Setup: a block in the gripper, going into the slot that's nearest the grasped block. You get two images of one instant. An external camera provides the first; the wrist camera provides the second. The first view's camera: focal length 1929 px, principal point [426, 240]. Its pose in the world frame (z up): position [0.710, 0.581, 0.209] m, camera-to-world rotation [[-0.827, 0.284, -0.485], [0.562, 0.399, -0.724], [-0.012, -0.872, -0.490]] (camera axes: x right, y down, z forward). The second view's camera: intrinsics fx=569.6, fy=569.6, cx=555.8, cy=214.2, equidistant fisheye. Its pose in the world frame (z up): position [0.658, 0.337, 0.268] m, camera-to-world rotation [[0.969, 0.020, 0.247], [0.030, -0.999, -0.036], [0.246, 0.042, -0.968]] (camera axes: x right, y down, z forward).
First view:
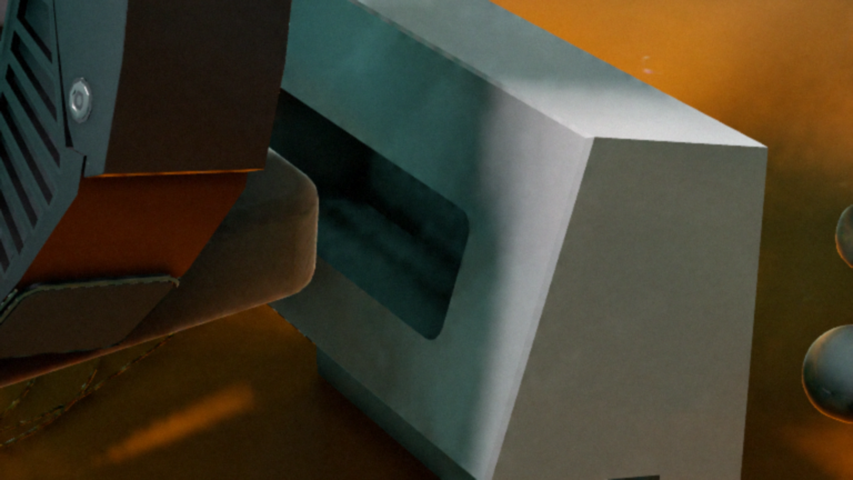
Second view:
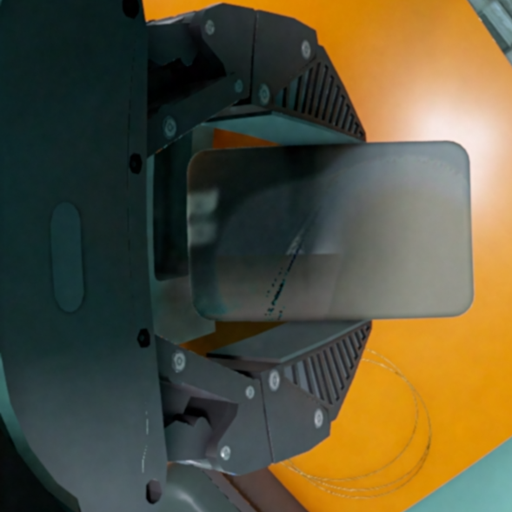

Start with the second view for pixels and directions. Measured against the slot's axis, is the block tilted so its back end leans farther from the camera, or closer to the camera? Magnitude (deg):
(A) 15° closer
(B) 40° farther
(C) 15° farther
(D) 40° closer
C
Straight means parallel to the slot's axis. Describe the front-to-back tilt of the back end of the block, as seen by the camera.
Leaning away from the camera
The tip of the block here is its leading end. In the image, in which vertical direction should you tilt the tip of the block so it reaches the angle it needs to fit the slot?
Up
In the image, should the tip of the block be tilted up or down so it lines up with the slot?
up
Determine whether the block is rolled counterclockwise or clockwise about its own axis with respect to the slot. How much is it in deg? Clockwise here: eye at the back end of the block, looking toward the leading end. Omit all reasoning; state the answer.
3° clockwise
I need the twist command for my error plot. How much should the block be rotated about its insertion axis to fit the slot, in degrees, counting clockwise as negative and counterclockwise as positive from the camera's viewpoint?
3°
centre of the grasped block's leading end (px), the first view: [234, 161]
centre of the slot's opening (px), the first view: [344, 202]
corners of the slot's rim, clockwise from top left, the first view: [262, 75], [474, 217], [437, 347], [234, 190]
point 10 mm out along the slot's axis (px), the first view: [295, 201]
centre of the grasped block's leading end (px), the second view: [195, 235]
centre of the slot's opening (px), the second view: [172, 193]
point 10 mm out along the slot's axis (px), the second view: [190, 193]
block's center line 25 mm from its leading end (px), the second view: [255, 233]
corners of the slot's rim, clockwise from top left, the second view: [157, 104], [194, 111], [191, 275], [154, 282]
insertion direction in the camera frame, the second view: [-1.00, -0.03, 0.08]
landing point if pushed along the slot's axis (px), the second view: [170, 233]
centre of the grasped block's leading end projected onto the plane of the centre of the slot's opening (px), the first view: [299, 164]
